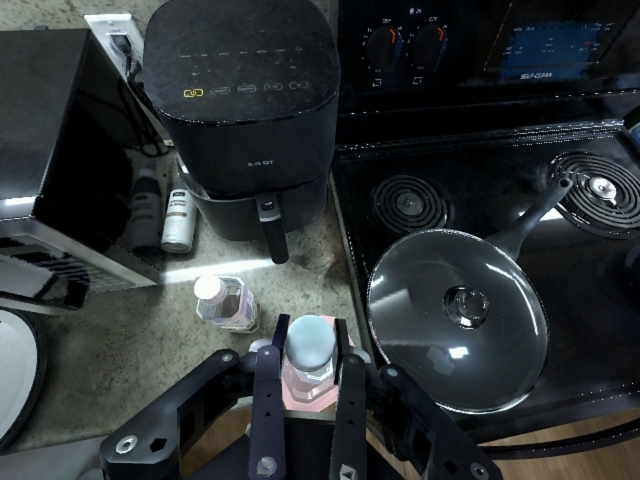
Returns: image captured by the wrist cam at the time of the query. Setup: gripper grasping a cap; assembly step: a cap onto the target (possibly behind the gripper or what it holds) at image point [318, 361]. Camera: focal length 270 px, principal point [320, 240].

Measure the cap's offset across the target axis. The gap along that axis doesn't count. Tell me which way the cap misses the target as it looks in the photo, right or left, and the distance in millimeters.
Left, 7.4 millimeters

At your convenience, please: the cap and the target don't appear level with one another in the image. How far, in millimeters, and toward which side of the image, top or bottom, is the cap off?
Toward the top, 9.1 mm

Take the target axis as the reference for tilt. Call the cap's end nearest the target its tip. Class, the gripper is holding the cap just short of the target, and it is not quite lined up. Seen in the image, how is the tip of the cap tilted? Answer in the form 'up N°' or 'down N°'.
down 4.2°

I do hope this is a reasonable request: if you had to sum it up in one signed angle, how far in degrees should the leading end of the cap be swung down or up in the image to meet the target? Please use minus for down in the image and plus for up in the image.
+4.2°

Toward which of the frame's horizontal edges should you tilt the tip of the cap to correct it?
Toward the top edge
